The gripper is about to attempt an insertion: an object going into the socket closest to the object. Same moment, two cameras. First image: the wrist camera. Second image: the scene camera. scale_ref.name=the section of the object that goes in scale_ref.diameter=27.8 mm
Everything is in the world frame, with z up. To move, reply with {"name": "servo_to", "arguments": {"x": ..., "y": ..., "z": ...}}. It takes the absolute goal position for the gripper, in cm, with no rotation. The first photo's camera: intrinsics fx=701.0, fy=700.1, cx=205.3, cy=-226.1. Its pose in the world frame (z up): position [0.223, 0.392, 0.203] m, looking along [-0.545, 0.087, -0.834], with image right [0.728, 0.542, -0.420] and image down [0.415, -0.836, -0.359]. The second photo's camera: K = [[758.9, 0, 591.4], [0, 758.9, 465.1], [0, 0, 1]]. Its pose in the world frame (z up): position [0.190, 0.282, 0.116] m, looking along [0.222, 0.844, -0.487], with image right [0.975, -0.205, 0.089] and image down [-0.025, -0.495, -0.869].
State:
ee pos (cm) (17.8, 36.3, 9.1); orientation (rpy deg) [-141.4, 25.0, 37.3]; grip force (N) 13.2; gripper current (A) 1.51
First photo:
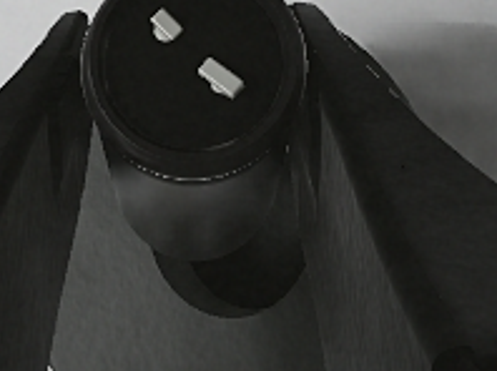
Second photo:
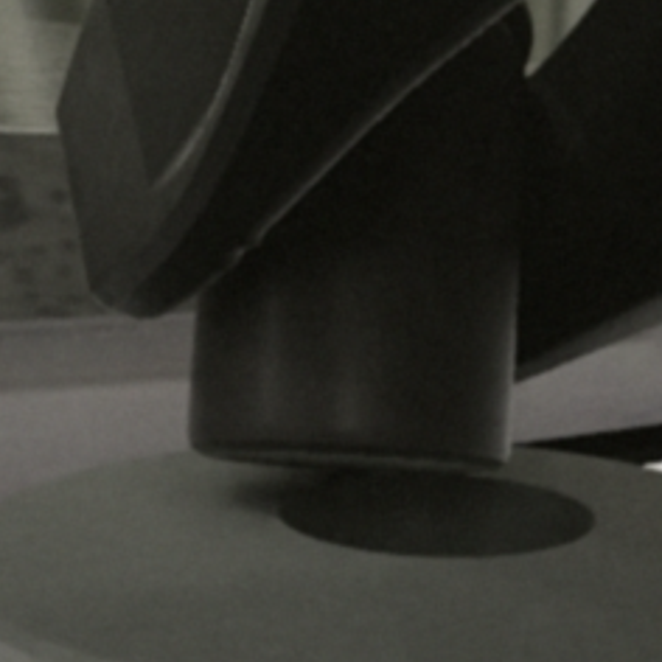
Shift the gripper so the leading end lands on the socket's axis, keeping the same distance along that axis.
{"name": "servo_to", "arguments": {"x": 18.6, "y": 36.1, "z": 9.1}}
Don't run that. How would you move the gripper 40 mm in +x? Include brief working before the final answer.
Now at (17.8, 36.3, 9.1)
Move by (4.0, 0.0, 0.0)
x: 17.8 + 4.0 = 21.8
y: 36.3 + 0.0 = 36.3
z: 9.1 + 0.0 = 9.1
Final answer: {"name": "servo_to", "arguments": {"x": 21.8, "y": 36.3, "z": 9.1}}
